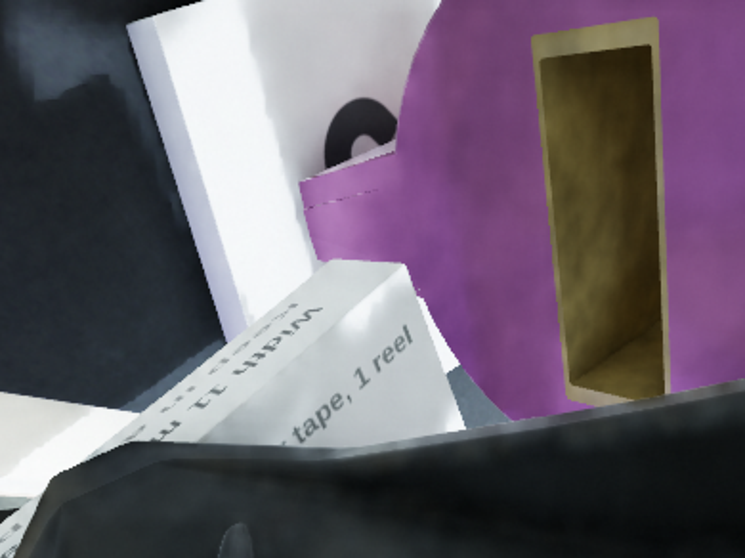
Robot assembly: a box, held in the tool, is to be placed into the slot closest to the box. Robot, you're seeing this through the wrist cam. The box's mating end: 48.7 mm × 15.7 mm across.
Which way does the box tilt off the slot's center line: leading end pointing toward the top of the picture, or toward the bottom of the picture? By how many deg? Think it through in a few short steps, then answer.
Leading end at (420, 390)
10 mm back along its center line: (380, 428)
If it were straight, that would be at (375, 419)
The difference has a component of 10.9 px toward the bottom of the picture
At about 6.41 px/mm, that's 10.9 / 6.41 = 1.7 mm
Its tail end leans asin(1.7 / 10) = 10° that way, so its leading end points toward the top of the picture
Answer: Up, 10 deg

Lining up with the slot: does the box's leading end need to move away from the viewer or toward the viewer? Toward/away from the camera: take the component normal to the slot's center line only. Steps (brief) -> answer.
Leading end at (420, 390), slot at (605, 242)
Gap along the axis ≈ 20.2 mm
Pushed straight in, it lands at (502, 338)
Its miss has a component of 136.9 px away from the viewer
Scale that way ≈ 4.96 px/mm
Offset = 136.9 / 4.96 = 27.6 mm
Answer: Toward

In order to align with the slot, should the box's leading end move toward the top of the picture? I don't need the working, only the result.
Yes

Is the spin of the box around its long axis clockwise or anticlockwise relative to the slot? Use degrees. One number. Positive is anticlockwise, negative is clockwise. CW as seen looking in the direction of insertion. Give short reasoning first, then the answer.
Across its leading end, its midline runs from (369, 257) to (461, 499)
Matched to the slot, that would run from (372, 257) to (459, 498)
So it's rolled about 1° anticlockwise
Answer: 1

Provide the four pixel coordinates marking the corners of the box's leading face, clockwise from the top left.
(334, 256), (409, 259), (497, 510), (428, 488)

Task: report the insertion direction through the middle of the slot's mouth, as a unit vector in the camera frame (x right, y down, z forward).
[0.77, -0.48, 0.42]
